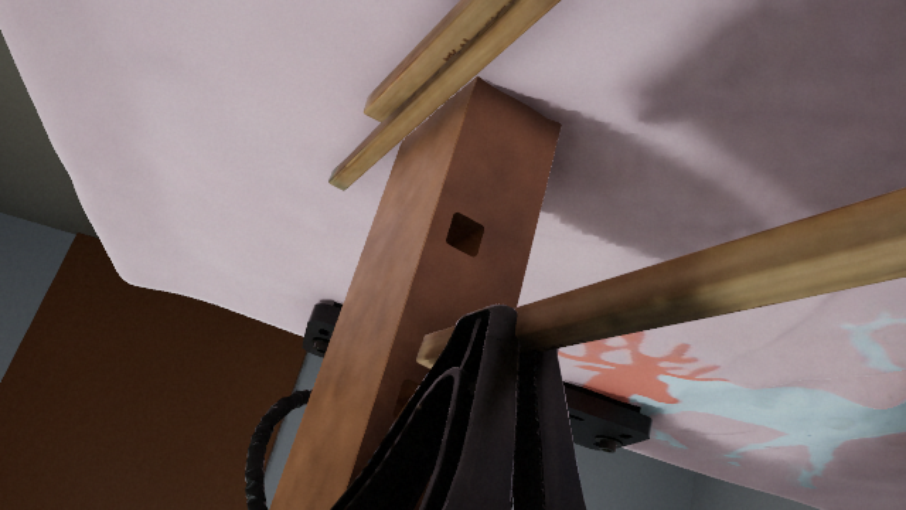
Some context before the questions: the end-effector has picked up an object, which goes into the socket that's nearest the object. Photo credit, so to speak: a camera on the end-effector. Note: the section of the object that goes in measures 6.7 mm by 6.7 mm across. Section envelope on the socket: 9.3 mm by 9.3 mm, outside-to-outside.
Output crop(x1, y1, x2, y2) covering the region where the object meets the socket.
crop(270, 250, 490, 470)
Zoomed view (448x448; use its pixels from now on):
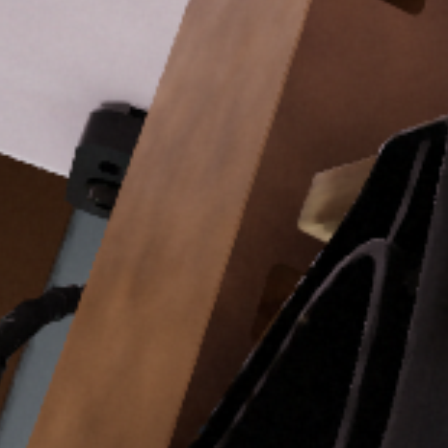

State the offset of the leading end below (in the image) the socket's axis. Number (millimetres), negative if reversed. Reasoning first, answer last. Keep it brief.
Leading end at (328, 213), socket at (296, 315)
Gap along the axis ≈ 8.3 mm
Pushed straight in, it lands at (292, 223)
Its miss has a component of 89.8 px toward the top of the picture
Scale that way ≈ 9.27 px/mm
Offset = 89.8 / 9.27 = 9.7 mm
Answer: -9.7

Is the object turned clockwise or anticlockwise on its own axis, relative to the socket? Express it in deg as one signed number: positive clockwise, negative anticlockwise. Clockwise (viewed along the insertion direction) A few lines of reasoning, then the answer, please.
Across its leading end, its midline runs from (318, 241) to (338, 185)
Matched to the socket, that would run from (319, 242) to (336, 184)
So it's rolled about 3° clockwise
Answer: +3

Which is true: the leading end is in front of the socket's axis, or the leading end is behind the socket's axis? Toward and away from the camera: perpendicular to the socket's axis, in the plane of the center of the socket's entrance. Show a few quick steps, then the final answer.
Leading end at (328, 213), socket at (296, 315)
Gap along the axis ≈ 8.3 mm
Pushed straight in, it lands at (292, 223)
Its miss has a component of 15.6 px away from the viewer
Scale that way ≈ 8.16 px/mm
Offset = 15.6 / 8.16 = 1.9 mm
Answer: Behind

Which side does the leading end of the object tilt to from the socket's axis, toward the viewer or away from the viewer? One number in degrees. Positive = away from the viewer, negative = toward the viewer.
0
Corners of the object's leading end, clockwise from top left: (312, 171), (363, 198), (344, 254), (292, 228)
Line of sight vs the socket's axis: 28°
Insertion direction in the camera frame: [-0.50, 0.26, 0.83]
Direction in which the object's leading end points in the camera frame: [-0.50, 0.24, 0.83]
